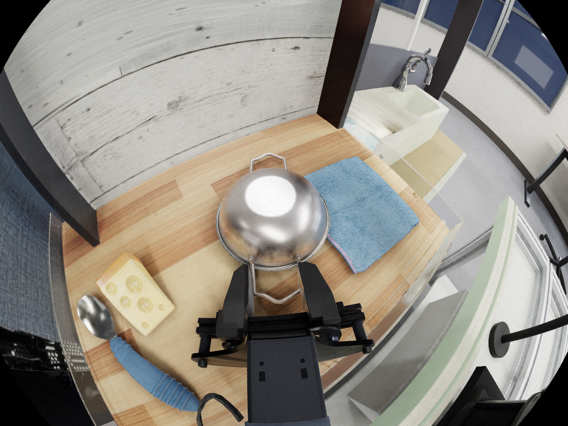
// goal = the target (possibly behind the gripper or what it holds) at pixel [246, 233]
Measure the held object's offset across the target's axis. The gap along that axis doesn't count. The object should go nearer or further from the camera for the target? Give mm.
Nearer, 12.2 mm.

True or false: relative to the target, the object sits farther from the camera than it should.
True

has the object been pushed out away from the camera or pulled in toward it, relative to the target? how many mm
pushed out away from the camera, 12.2 mm

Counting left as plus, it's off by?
-23.7 mm

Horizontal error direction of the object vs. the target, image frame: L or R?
R

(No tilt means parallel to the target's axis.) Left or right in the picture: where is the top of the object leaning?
Left
